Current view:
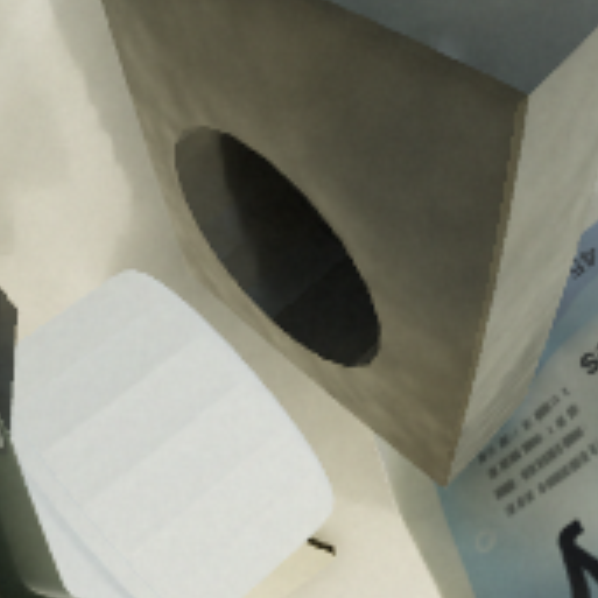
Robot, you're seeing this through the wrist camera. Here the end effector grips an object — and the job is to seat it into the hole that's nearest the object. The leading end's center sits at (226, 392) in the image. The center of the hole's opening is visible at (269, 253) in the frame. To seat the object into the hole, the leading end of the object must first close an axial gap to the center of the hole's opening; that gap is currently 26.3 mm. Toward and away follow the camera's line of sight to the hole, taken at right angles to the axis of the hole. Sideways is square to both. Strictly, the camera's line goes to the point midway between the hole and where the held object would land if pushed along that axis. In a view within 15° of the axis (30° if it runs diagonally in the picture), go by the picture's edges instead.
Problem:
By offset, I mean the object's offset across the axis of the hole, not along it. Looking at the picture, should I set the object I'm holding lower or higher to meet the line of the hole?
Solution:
higher

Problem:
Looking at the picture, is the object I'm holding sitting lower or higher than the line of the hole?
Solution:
lower

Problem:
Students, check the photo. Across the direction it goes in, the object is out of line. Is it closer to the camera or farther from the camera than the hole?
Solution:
Closer

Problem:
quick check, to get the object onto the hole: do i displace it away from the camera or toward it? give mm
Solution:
away from the camera, 7.0 mm

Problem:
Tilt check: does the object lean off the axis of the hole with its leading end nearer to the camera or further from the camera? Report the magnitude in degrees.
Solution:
1 degree nearer

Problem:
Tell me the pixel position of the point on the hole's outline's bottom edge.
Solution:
(365, 366)

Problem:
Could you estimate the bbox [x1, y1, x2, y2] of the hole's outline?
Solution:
[174, 127, 379, 366]

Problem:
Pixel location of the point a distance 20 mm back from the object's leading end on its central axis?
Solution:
(140, 462)

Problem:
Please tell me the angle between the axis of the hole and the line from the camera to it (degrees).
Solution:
69

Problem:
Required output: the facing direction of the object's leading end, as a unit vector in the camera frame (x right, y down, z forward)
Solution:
[0.75, -0.53, 0.38]

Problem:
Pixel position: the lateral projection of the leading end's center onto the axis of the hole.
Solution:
(168, 333)

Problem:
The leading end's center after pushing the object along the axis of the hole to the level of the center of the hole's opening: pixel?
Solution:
(329, 304)
